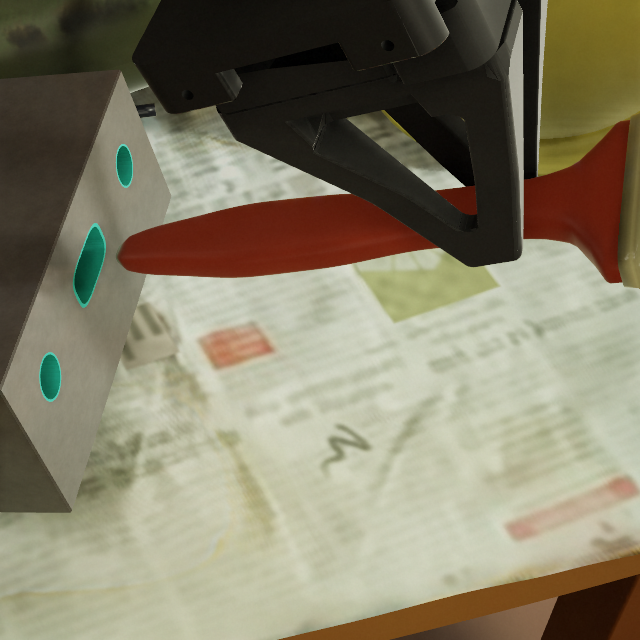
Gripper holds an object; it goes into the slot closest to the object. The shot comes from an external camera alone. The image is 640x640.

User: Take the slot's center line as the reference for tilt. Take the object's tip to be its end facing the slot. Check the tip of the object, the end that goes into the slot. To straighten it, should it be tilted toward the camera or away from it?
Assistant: Toward the camera
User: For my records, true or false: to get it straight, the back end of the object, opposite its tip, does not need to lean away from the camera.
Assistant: False
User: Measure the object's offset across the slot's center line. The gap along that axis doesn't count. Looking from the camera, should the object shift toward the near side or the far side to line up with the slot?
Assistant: Near side
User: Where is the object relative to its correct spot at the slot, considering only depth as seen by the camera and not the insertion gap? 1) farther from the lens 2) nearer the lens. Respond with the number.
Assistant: 1
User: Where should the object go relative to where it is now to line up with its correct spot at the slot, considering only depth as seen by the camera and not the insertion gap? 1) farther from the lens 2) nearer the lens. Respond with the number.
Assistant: 2
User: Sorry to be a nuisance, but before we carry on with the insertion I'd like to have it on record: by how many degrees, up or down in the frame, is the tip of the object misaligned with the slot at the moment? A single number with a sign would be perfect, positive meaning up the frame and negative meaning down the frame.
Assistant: -3.3°
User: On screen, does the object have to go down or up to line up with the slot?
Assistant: Down
